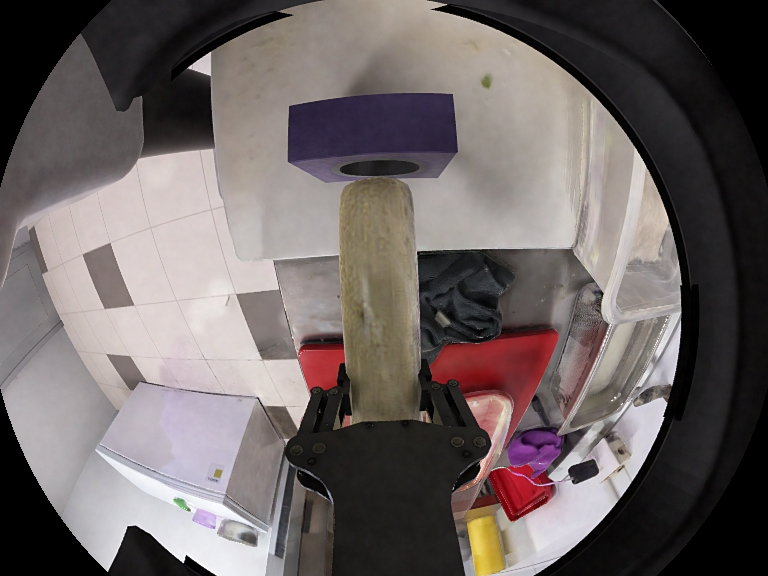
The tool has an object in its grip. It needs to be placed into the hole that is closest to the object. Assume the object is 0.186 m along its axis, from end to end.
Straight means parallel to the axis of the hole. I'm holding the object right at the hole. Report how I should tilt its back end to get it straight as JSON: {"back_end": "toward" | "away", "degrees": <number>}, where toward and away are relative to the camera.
{"back_end": "away", "degrees": 12}
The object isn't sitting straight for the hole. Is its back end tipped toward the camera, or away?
Toward
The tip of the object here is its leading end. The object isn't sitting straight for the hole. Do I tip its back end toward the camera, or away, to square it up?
Away
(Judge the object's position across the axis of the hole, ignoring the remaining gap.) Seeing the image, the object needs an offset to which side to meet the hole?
The right
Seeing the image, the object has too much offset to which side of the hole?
The left
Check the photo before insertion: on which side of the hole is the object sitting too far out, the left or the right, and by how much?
The left, 2.5 mm
